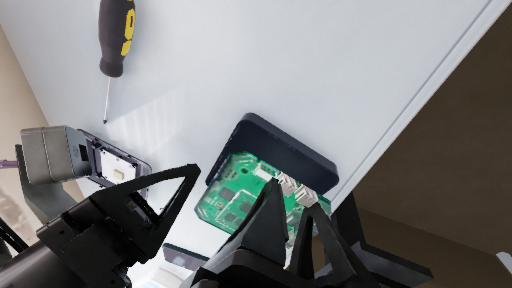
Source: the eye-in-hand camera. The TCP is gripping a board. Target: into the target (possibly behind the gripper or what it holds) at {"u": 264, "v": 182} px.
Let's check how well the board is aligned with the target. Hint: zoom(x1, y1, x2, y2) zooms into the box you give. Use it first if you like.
zoom(150, 38, 400, 288)
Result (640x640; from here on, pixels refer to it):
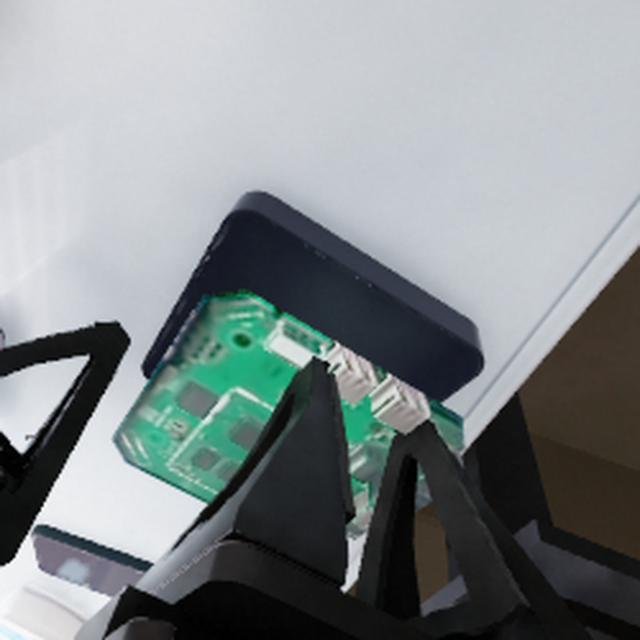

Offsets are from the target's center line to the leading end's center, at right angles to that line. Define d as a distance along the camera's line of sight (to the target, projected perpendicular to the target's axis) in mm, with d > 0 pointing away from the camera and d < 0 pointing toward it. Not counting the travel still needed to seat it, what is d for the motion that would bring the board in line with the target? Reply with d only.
-7.4

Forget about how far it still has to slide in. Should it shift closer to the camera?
Yes

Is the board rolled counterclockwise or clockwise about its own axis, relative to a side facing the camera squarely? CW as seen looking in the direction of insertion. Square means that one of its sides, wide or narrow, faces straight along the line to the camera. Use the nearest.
Clockwise

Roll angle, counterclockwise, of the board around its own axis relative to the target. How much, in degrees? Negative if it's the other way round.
-1

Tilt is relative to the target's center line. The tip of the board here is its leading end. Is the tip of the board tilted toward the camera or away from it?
away

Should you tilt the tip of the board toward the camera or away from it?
toward

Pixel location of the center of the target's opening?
[292, 369]

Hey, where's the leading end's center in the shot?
[275, 440]

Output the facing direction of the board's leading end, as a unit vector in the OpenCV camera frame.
[0.15, -0.50, 0.85]

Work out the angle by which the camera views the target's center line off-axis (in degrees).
46 degrees

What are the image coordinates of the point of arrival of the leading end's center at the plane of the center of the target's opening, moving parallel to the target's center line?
[291, 381]
